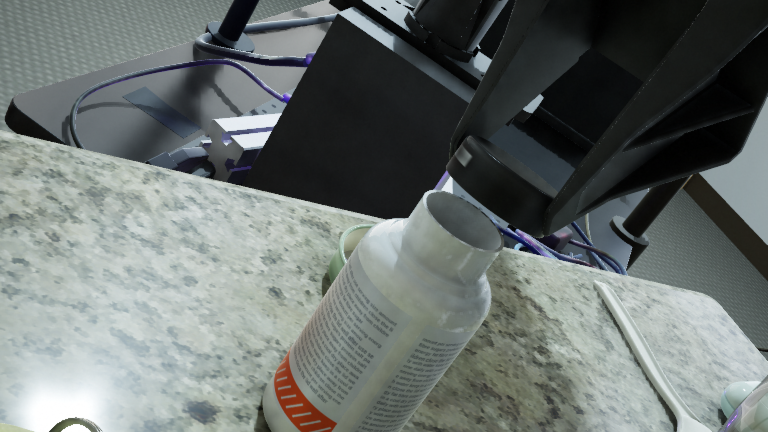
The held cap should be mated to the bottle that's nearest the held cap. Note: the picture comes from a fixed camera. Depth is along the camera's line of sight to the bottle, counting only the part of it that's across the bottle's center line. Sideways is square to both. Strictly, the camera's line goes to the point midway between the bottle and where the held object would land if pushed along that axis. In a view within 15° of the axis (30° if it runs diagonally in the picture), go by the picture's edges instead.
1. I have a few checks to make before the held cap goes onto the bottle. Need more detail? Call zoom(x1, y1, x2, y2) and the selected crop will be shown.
zoom(350, 110, 560, 320)
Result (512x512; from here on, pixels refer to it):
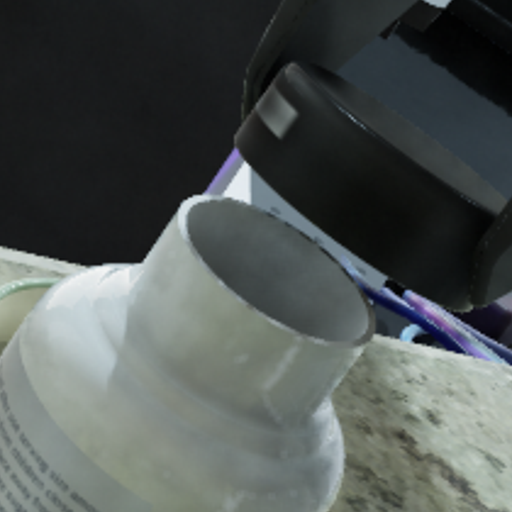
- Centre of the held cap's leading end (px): (350, 224)
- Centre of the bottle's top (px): (277, 269)
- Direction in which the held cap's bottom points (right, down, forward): [-0.57, 0.79, 0.23]
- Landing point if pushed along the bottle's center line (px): (319, 267)
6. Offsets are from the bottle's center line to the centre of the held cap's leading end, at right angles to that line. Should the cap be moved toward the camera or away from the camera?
toward the camera
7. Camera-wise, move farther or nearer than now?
Nearer
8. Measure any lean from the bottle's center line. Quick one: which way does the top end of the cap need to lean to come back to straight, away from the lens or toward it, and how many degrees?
Toward the lens, 13°
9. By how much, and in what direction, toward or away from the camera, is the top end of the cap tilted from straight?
13° away from the camera
